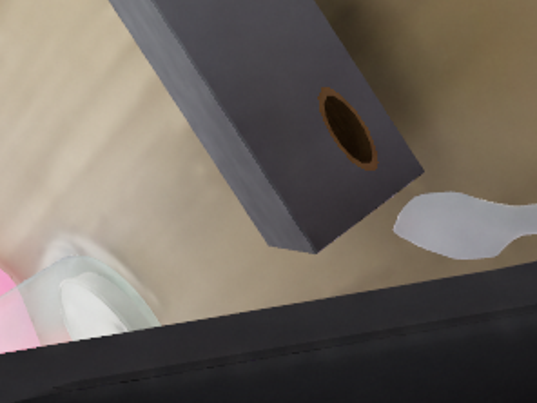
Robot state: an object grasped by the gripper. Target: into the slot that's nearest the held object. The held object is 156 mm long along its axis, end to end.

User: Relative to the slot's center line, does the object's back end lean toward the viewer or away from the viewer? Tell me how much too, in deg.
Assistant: away, 12.9°
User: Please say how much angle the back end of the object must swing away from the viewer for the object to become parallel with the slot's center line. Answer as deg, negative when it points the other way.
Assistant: -12.9
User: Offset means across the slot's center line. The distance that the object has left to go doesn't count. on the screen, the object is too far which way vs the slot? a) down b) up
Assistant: a
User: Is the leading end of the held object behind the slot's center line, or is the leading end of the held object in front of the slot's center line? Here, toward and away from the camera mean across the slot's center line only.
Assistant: in front
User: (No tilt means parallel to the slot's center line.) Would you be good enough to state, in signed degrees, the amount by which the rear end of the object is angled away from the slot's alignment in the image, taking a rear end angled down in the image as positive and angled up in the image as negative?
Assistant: -3.9°
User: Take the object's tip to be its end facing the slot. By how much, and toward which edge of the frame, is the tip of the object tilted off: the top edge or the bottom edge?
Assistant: 3.9° toward the bottom edge
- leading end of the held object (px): [394, 231]
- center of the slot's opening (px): [348, 129]
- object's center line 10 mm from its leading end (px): [449, 226]
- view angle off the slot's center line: 17.0°
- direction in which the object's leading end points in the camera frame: [-0.53, 0.24, 0.81]
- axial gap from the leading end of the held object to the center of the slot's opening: 2.29 cm
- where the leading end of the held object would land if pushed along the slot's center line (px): [331, 225]
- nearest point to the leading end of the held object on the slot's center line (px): [412, 120]
